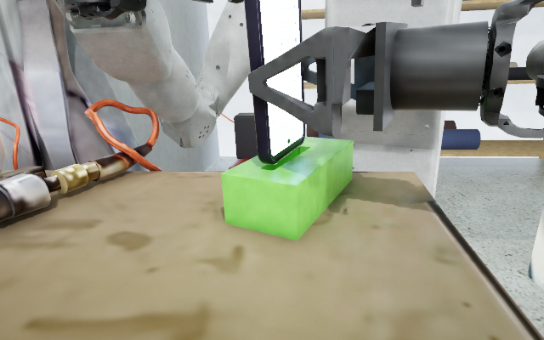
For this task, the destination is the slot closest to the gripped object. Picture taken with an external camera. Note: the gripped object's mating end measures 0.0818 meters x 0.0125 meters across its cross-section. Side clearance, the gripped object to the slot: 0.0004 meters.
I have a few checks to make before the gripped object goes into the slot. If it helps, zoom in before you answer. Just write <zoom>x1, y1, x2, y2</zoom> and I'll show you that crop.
<zoom>160, 0, 390, 230</zoom>
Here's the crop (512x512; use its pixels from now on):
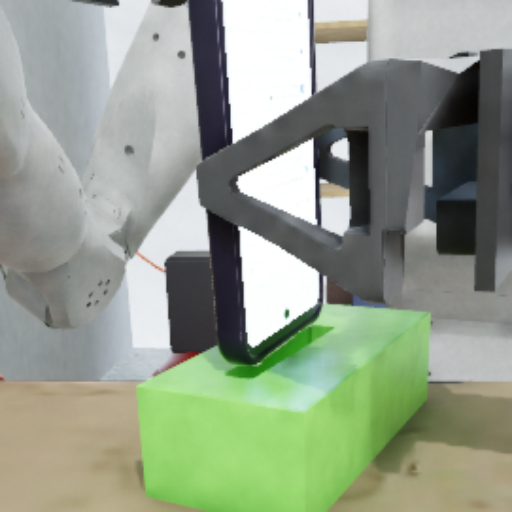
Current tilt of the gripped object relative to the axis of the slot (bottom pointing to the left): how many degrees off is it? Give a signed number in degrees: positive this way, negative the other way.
-2
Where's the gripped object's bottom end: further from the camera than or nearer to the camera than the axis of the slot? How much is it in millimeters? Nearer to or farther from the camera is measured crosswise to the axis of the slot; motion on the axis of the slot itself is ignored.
Hard to tell from this view: probably between 7 mm nearer and 6 mm further. A closer look or another angle would help.
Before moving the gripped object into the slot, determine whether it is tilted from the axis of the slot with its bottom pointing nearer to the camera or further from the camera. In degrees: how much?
Further, 3°
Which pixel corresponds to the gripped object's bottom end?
[277, 342]
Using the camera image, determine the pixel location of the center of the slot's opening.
[284, 348]
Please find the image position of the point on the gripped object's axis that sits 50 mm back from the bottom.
[270, 223]
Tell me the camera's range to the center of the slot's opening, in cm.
31.7 cm
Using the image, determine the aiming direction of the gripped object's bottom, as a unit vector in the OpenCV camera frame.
[0.07, 0.93, 0.36]
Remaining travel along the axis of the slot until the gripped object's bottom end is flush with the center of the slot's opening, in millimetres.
3 mm
